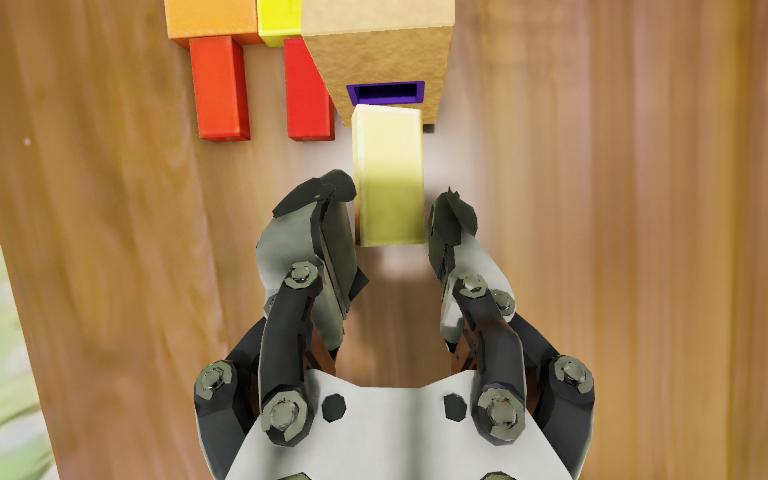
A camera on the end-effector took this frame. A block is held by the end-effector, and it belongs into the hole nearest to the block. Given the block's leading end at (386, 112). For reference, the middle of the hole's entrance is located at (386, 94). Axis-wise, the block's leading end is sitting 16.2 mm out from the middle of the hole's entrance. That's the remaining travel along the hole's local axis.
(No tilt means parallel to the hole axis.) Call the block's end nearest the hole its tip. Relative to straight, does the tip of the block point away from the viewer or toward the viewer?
toward
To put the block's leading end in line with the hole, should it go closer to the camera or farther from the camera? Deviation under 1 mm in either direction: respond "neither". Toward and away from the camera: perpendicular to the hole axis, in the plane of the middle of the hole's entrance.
Farther
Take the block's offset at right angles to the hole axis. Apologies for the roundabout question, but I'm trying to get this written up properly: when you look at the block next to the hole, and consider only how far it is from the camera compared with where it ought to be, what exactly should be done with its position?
Move it farther from the camera
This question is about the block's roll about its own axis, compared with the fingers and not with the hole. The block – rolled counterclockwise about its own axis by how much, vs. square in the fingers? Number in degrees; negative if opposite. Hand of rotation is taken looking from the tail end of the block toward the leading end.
-18
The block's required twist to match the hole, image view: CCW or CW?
CCW
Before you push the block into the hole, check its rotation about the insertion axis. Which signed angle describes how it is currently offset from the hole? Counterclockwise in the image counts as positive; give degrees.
-20°
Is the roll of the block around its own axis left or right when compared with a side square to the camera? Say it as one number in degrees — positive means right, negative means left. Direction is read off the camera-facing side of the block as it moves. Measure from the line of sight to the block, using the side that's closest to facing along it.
16
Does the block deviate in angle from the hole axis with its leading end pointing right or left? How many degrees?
Left, 1°
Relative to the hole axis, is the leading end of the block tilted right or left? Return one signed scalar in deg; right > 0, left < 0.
-1
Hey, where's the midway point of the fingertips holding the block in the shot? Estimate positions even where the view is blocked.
(392, 207)
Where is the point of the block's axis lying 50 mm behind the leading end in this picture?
(389, 223)
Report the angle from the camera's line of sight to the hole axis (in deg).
59°
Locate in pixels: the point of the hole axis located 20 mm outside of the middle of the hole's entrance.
(386, 133)
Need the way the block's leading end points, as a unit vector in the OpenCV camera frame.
[-0.03, -1.00, -0.03]
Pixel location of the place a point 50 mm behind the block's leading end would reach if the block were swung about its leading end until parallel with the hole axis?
(386, 222)
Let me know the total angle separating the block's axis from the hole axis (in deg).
7°
